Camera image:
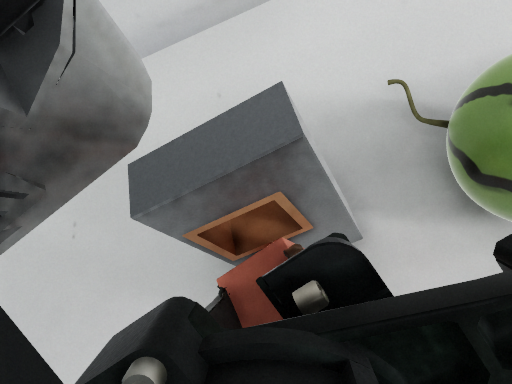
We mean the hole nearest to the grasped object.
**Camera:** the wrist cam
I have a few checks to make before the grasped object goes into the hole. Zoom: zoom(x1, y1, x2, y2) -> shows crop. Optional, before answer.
zoom(180, 130, 370, 320)
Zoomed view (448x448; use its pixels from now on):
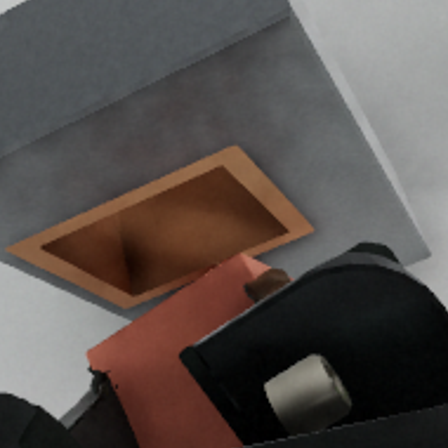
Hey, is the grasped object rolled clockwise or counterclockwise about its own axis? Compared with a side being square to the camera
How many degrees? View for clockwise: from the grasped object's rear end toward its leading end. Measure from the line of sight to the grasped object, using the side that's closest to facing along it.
17° counterclockwise
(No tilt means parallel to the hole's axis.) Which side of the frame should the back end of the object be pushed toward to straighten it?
Left
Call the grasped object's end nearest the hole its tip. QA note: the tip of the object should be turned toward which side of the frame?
Right
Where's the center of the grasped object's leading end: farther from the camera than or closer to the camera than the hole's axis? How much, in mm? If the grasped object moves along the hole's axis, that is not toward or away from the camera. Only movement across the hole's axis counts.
14 mm farther
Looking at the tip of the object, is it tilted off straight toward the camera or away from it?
Toward
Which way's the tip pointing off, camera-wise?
Toward the camera.
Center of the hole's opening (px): (172, 239)
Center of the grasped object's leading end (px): (196, 312)
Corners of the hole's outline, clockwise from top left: (37, 247), (222, 164), (290, 232), (133, 297)
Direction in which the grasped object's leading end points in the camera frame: [-0.44, -0.78, 0.45]
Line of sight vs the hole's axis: 65°
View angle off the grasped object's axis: 74°
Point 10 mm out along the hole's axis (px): (185, 288)
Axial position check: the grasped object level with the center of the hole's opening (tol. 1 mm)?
No
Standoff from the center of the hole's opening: 10 mm
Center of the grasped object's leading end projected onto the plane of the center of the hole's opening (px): (184, 266)
